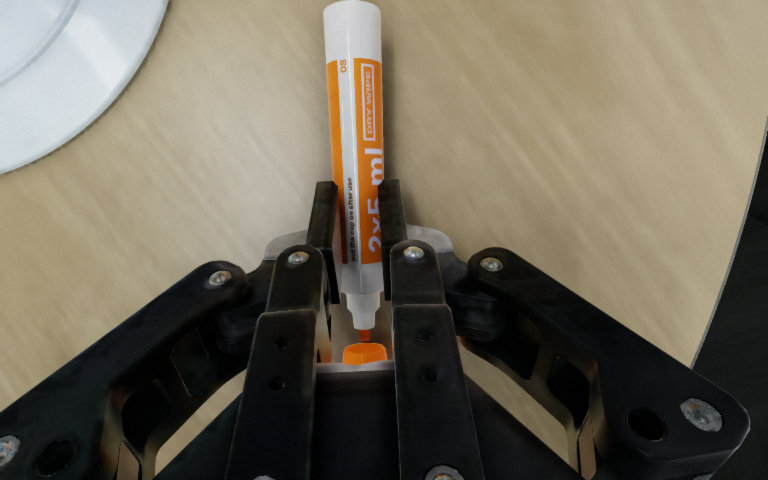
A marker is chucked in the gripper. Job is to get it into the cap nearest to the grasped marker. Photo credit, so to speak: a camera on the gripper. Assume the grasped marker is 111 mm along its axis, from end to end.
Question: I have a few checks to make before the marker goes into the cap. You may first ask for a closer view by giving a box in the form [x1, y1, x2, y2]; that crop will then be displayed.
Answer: [300, 260, 420, 380]
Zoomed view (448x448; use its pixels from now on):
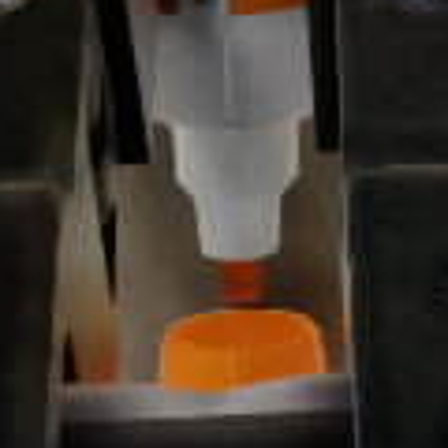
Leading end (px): (242, 306)
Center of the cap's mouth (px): (240, 329)
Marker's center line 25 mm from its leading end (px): (232, 46)
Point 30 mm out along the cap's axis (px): (230, 18)
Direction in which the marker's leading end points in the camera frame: [0.03, 0.99, 0.11]
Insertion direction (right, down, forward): [0.03, 1.00, 0.03]
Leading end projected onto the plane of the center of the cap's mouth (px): (243, 335)
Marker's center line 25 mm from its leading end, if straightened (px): (233, 43)

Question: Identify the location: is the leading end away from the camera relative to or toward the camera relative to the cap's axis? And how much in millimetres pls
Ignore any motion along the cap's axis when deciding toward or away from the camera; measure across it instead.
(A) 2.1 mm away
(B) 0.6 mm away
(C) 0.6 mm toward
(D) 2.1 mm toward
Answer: D

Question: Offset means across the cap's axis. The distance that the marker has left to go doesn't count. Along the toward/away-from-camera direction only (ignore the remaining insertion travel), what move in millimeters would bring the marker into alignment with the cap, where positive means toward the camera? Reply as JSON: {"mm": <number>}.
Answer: {"mm": -2.1}
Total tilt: 5 degrees
